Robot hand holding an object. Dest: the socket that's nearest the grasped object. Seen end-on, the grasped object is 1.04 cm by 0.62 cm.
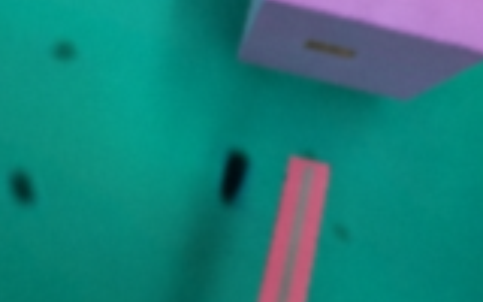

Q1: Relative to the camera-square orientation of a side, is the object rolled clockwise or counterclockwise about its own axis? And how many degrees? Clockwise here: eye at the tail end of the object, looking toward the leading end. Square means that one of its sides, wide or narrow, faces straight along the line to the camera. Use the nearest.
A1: Hard to tell from this view: somewhere between 15.0 degrees clockwise and 19.0 degrees counterclockwise. A closer look or another angle would help.
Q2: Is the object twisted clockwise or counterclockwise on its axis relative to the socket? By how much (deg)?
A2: Hard to tell from this view: probably between 15.0 degrees clockwise and 19.0 degrees counterclockwise. I'd look again from closer, or from another side.
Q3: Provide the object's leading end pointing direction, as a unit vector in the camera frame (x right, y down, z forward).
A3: [0.20, -0.84, 0.51]
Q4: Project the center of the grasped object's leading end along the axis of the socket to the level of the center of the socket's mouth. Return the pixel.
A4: (332, 49)
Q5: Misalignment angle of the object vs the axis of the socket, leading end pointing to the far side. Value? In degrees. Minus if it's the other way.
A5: 13.3
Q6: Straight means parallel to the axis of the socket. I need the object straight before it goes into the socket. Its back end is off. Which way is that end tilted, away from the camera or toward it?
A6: Toward the camera.
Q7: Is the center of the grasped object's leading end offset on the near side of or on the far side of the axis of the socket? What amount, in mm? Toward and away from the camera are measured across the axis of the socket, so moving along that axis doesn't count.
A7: Hard to tell from this view: somewhere between 3.0 mm to the near side and 9.0 mm to the far side. I'd look again from closer, or from another side.
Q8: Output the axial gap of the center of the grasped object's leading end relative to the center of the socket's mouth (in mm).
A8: 30.0
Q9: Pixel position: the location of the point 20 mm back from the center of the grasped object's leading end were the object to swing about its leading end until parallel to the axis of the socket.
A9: (293, 245)
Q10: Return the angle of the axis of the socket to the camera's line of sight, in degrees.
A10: 74.4
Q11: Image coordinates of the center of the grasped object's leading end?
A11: (309, 163)
